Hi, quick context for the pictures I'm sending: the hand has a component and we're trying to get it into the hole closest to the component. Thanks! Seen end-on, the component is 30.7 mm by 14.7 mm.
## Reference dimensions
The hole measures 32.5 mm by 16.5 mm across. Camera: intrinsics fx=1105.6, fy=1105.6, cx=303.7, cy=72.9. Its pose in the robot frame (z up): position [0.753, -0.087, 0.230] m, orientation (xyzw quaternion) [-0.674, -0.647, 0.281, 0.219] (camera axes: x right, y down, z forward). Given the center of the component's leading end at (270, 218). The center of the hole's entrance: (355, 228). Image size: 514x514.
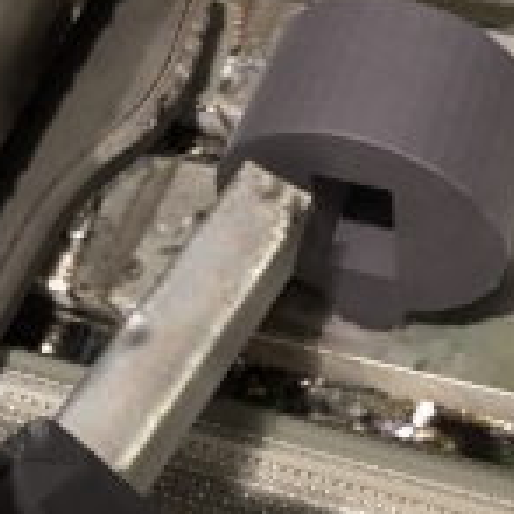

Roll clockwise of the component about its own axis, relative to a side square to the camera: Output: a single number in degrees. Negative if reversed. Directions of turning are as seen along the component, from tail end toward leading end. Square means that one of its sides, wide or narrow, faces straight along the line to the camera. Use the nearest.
-11
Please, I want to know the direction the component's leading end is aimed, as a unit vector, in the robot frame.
[-0.87, 0.49, -0.06]
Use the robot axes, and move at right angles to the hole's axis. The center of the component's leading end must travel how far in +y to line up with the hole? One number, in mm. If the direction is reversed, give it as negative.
14.1
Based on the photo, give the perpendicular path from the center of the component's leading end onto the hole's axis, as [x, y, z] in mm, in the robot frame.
[4.8, 14.1, -7.5]
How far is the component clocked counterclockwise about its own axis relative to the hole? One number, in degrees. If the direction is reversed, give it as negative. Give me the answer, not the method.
-14
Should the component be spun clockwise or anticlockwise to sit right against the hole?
anticlockwise
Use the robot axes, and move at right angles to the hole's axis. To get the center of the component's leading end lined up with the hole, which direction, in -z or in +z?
-z
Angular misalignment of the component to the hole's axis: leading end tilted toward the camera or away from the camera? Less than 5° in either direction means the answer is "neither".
neither
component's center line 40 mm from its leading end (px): (155, 383)
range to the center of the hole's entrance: 22.6 cm
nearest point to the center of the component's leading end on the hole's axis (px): (345, 256)
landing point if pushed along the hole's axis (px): (281, 191)
